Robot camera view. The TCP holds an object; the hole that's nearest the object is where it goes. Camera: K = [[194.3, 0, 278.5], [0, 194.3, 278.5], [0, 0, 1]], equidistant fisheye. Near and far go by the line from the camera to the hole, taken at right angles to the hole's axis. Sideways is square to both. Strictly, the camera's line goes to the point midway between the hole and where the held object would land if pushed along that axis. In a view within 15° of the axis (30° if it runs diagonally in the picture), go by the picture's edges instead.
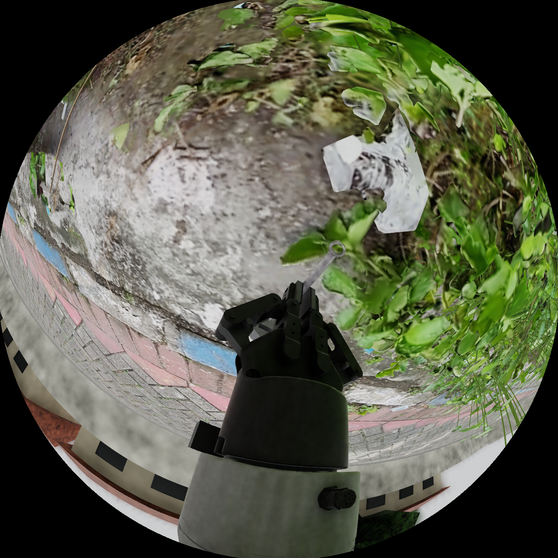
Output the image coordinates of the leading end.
(273, 322)

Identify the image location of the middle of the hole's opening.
(267, 329)

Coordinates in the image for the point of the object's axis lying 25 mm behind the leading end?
(281, 313)

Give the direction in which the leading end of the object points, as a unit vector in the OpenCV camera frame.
[-0.45, 0.64, 0.63]

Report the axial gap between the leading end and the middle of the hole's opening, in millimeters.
15

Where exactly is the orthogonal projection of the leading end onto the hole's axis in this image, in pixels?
(272, 323)

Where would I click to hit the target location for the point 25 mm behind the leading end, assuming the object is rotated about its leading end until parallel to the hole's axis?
(282, 312)

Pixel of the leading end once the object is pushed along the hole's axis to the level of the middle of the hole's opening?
(268, 328)

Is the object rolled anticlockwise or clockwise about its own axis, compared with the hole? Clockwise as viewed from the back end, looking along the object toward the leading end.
clockwise

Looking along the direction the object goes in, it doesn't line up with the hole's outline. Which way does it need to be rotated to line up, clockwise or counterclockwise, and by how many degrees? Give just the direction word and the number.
counterclockwise 11

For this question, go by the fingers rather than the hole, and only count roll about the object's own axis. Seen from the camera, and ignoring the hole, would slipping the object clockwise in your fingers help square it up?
No

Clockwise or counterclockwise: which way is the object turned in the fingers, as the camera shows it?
clockwise

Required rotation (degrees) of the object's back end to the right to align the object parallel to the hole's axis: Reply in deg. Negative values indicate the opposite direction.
0

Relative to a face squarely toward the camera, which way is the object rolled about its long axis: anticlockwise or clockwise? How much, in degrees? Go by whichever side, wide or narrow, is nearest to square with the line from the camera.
10° anticlockwise

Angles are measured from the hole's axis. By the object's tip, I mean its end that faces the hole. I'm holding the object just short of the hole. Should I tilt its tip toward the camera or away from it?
Toward the camera.

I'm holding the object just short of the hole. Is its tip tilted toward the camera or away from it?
Away from the camera.
